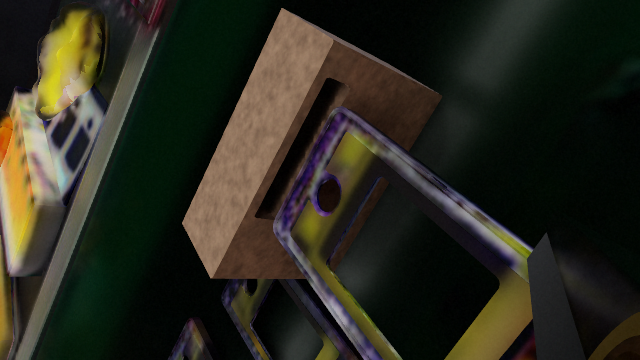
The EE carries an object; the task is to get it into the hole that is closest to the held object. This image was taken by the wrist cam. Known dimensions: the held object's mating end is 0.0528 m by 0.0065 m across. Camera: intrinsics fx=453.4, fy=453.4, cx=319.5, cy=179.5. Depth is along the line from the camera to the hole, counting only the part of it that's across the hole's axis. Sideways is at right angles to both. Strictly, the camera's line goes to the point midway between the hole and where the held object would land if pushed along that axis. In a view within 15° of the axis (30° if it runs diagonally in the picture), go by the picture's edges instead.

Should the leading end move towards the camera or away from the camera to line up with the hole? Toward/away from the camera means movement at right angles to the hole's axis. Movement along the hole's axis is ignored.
towards
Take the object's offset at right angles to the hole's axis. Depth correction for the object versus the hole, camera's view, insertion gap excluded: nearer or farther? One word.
nearer
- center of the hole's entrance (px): [301, 154]
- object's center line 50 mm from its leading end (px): [394, 262]
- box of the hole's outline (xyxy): [253, 76, 351, 220]
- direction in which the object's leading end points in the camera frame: [-0.51, -0.53, 0.68]
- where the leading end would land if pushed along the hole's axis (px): [299, 160]
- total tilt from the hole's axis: 1 deg
